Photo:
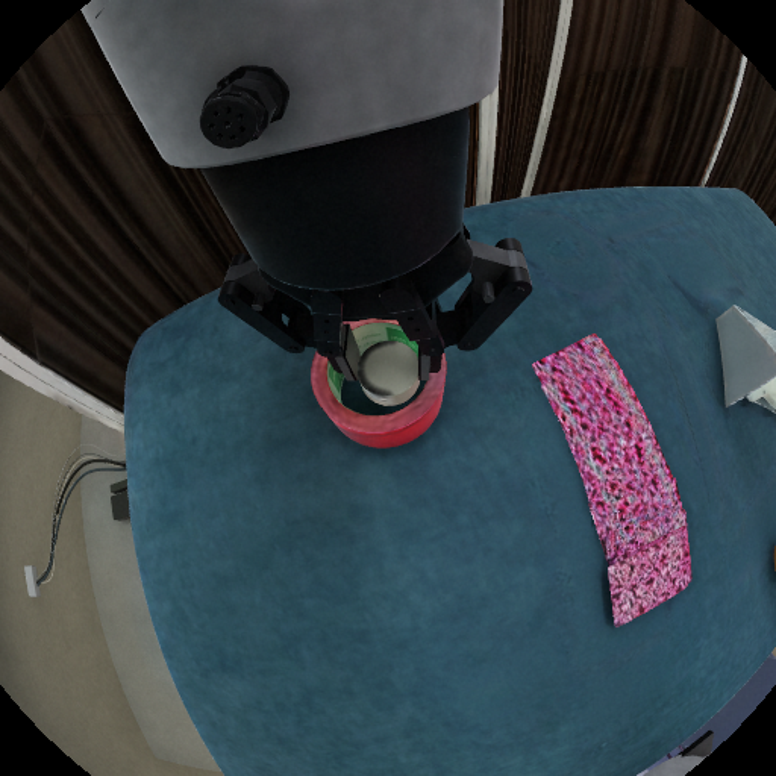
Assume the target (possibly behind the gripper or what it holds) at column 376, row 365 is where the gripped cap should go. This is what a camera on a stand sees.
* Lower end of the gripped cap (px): [390, 378]
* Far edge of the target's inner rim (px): [366, 323]
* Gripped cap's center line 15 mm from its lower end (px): [388, 369]
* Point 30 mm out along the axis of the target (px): [371, 345]
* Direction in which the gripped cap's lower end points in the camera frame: [0.10, 0.40, 0.91]
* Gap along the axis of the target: 5 mm
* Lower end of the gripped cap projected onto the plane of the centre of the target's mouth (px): [391, 381]
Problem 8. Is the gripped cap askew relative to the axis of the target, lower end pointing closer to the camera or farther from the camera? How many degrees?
Closer, 0.8°
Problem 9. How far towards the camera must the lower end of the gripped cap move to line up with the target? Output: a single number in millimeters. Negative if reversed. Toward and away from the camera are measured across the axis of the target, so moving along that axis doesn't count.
-15
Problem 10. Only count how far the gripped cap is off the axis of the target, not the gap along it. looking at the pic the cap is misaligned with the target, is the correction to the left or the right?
to the left
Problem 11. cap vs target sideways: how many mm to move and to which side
7 mm, left
